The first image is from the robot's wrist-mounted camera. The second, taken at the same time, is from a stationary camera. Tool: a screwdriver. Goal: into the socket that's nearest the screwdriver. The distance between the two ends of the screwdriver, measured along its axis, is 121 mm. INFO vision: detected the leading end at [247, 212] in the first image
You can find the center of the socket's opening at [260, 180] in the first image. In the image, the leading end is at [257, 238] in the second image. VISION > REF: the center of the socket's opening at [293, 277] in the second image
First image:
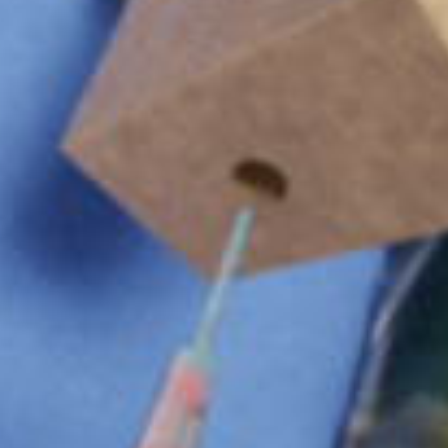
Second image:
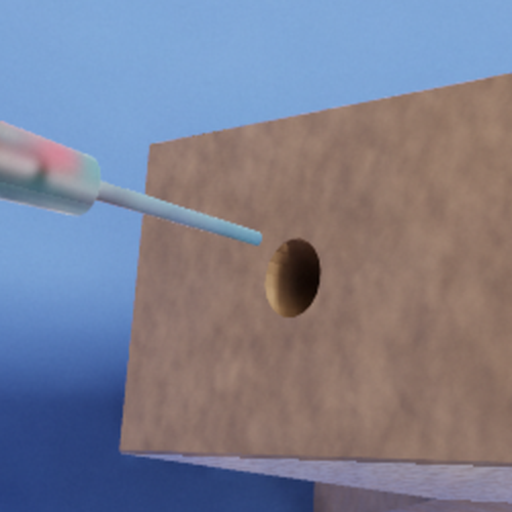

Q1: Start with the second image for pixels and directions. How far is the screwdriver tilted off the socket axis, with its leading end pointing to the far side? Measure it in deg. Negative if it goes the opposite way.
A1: 0
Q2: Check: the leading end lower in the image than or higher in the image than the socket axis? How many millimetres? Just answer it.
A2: Higher, 2.4 mm
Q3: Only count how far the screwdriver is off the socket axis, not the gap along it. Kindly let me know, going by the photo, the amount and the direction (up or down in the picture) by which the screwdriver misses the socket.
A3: Up, 2.4 mm
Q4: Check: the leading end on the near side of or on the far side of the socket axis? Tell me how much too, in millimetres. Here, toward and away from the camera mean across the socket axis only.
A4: Near side, 1.5 mm
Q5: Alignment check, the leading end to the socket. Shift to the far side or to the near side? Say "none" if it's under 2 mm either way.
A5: none
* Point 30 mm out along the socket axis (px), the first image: [181, 407]
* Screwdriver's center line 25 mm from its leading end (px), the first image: [177, 411]
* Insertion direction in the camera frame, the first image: [0.34, -0.87, 0.36]
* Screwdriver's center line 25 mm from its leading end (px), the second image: [22, 167]
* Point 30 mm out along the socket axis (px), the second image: [19, 205]
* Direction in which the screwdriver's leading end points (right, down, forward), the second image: [0.74, 0.23, 0.64]
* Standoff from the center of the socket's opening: 6.8 mm
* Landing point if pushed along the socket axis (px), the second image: [311, 254]
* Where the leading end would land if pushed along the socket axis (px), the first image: [264, 165]
